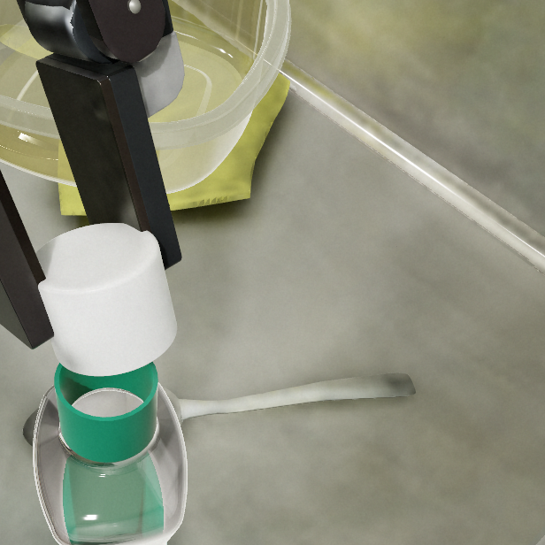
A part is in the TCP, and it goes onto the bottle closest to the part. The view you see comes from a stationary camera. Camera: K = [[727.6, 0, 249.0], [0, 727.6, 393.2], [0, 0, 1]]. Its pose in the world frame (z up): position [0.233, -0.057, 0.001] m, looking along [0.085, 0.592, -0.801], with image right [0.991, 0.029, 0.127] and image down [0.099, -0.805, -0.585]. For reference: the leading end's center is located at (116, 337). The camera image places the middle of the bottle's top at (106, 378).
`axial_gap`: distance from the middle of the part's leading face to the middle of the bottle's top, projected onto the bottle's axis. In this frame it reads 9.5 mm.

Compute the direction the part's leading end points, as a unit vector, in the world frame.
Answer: [0.24, -0.21, -0.95]
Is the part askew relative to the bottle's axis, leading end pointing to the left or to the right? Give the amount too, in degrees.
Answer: 12° right
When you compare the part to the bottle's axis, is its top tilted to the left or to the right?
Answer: left
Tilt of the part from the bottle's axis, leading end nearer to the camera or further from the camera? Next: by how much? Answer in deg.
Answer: 15° nearer
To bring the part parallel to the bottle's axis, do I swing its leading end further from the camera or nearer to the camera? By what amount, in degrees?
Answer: 15° further
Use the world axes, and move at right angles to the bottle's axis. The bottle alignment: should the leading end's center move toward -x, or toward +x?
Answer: -x
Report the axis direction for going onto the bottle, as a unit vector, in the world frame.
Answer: [0.00, 0.00, -1.00]
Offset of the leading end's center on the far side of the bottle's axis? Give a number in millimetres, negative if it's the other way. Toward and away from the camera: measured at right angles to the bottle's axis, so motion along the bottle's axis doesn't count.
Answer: 3
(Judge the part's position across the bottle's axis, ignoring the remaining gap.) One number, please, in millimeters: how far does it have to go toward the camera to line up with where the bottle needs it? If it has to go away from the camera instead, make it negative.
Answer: +3 mm
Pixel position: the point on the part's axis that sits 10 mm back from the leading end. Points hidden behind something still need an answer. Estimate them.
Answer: (103, 292)
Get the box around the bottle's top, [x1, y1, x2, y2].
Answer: [53, 338, 158, 421]
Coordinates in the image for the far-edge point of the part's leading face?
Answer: (117, 303)
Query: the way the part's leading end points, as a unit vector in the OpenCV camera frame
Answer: [0.11, 0.75, 0.65]
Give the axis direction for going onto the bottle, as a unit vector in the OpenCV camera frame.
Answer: [-0.13, 0.58, 0.80]
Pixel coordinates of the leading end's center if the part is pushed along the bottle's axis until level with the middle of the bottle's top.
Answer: (117, 367)
